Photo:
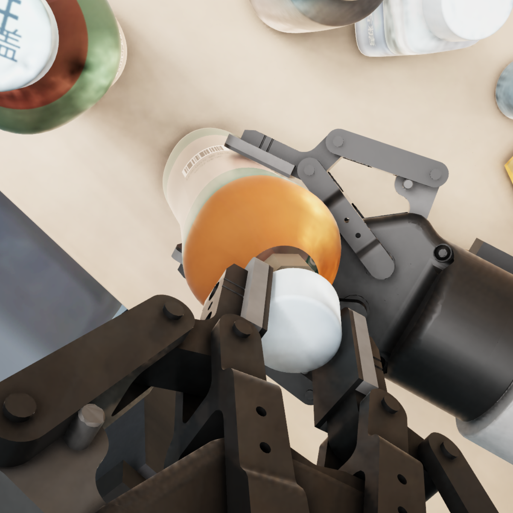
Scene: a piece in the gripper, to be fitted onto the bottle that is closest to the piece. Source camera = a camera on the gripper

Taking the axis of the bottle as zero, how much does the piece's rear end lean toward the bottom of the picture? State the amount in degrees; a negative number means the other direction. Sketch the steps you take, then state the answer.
Leading end at (294, 305)
10 mm back along its center line: (293, 323)
If it were straight, that would be at (302, 317)
The difference has a component of 5.8 px toward the bottom of the picture
At about 2.92 px/mm, that's 5.8 / 2.92 = 2.0 mm
Its rear end leans asin(2.0 / 10) = 12° that way, so its leading end points toward the top of the picture
So: 12
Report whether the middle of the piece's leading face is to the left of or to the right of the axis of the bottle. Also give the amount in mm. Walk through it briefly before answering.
Leading end at (294, 305), bottle at (291, 297)
Gap along the axis ≈ 6.7 mm
Pushed straight on, it lands at (289, 297)
Its miss has a component of 2.8 px to the left
Scale that way ≈ 2.88 px/mm
Offset = 2.8 / 2.88 = 1.0 mm
So: 1.0 mm left
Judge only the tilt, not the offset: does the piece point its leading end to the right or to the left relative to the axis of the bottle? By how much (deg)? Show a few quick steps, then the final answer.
Leading end at (294, 305)
10 mm back along its center line: (293, 323)
If it were straight, that would be at (302, 317)
The difference has a component of 8.0 px to the left
At about 3.12 px/mm, that's 8.0 / 3.12 = 2.6 mm
Its rear end leans asin(2.6 / 10) = 15° that way, so its leading end points to the right
So: 15 degrees right
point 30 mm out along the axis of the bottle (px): (317, 336)
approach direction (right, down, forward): [-0.18, -0.33, 0.92]
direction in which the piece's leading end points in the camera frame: [0.08, -0.52, 0.85]
